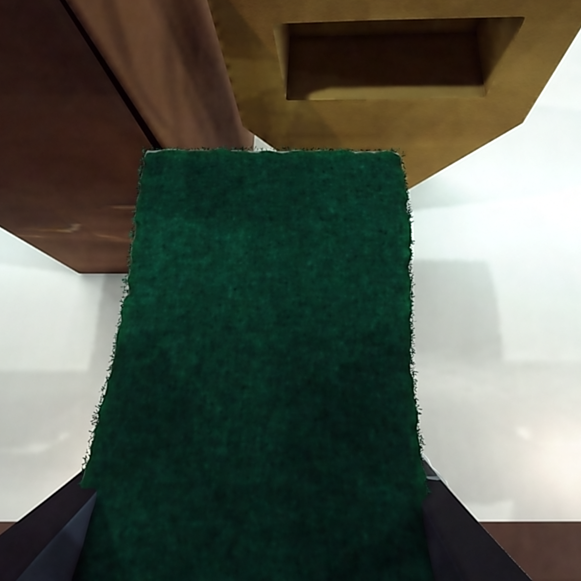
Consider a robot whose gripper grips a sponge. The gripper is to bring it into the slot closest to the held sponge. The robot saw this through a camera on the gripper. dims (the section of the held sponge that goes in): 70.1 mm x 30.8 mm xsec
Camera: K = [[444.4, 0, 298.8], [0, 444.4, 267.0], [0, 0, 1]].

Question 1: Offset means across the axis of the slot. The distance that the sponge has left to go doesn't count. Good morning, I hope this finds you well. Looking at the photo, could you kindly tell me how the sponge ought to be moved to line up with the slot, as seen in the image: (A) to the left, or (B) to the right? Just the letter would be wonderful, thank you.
B
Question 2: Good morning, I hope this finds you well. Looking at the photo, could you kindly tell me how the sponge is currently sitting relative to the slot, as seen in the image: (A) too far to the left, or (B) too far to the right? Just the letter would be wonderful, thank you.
A
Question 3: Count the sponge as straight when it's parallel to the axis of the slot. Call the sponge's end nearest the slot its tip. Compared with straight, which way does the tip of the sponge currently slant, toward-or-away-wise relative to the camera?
Away from the camera
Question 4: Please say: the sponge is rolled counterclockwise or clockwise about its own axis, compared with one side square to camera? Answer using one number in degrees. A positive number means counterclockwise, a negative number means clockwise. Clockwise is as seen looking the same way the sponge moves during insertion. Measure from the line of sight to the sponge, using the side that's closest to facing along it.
6
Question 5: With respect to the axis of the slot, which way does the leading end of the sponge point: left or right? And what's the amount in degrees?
1 degree left
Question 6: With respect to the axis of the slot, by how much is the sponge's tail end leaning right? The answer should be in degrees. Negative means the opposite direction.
1
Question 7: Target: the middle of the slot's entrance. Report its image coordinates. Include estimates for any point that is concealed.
[389, 63]
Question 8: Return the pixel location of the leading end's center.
[275, 177]
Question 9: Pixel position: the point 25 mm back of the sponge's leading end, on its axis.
[271, 254]
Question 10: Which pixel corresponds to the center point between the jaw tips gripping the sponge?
[265, 457]
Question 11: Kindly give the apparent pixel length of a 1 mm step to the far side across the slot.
2.5
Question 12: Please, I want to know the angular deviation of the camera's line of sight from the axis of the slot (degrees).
45
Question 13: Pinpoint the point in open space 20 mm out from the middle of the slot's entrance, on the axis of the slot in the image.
[391, 114]
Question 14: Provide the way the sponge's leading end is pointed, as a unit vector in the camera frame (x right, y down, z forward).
[0.02, -0.91, 0.41]
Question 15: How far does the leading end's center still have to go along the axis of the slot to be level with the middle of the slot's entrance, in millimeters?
41.2 mm
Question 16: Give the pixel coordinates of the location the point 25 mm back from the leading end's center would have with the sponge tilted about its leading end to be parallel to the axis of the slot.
[270, 256]
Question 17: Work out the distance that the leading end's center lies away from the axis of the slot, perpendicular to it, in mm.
34.1
